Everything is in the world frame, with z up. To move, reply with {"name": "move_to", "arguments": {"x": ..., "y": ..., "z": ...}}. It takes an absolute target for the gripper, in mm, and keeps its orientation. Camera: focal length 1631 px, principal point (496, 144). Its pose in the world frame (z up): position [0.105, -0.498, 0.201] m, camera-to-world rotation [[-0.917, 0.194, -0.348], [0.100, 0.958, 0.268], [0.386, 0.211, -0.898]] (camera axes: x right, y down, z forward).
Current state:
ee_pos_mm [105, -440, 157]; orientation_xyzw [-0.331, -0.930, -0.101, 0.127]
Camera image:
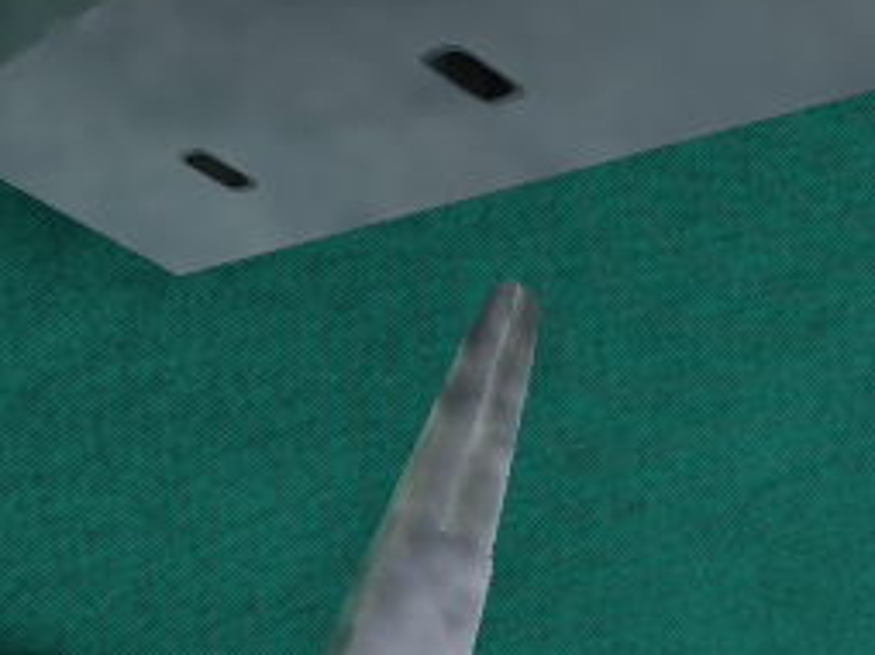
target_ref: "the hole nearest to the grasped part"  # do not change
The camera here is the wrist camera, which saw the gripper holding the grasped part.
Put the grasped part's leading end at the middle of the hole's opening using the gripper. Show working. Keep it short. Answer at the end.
Now at [105, -440, 157]
Move by [-4, -10, -15]
x: 105 - 4 = 101
y: -440 - 10 = -450
z: 157 - 15 = 142
Final answer: {"name": "move_to", "arguments": {"x": 101, "y": -450, "z": 142}}
